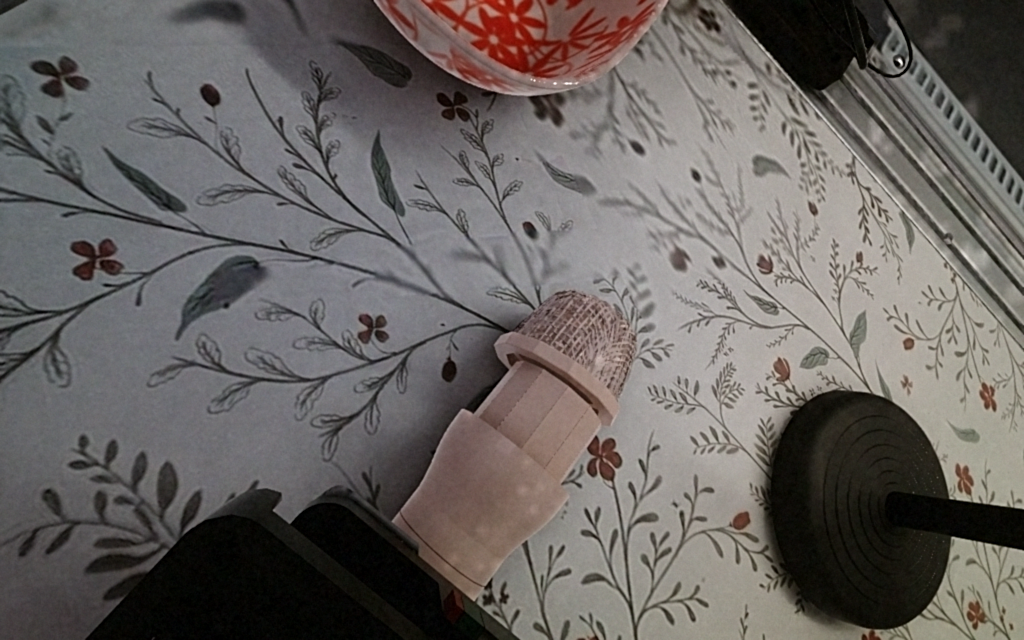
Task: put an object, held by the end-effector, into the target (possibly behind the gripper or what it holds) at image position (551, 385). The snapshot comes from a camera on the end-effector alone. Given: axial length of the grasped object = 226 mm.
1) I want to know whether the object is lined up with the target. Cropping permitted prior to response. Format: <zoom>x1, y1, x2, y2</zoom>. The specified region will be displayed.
<zoom>310, 270, 680, 640</zoom>
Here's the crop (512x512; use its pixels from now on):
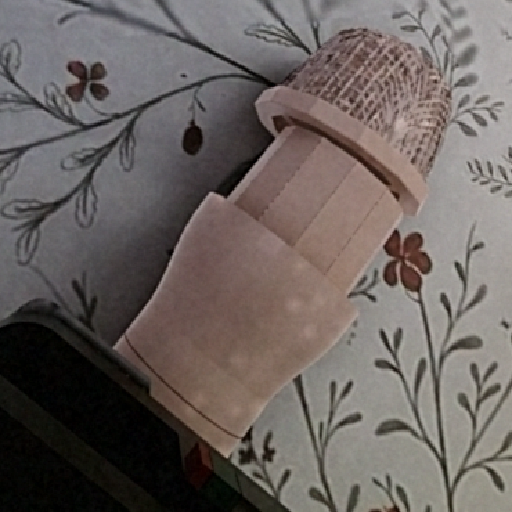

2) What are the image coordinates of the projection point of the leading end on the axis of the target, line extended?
[328, 168]

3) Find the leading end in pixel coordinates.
[342, 172]

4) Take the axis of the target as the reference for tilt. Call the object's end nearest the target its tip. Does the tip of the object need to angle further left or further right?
Further left

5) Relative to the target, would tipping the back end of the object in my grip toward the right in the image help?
Yes

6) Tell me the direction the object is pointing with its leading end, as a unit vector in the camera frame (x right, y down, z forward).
[0.62, -0.73, 0.29]

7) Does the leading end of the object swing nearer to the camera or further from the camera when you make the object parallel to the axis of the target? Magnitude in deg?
0 degrees

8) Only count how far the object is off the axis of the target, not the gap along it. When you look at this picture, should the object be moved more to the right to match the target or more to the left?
left

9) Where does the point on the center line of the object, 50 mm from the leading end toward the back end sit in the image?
[215, 340]

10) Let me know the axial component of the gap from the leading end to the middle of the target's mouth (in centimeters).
0.26 cm

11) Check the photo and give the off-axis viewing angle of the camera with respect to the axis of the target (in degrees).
76 degrees

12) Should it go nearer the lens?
No

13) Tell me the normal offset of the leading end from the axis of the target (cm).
0.62 cm
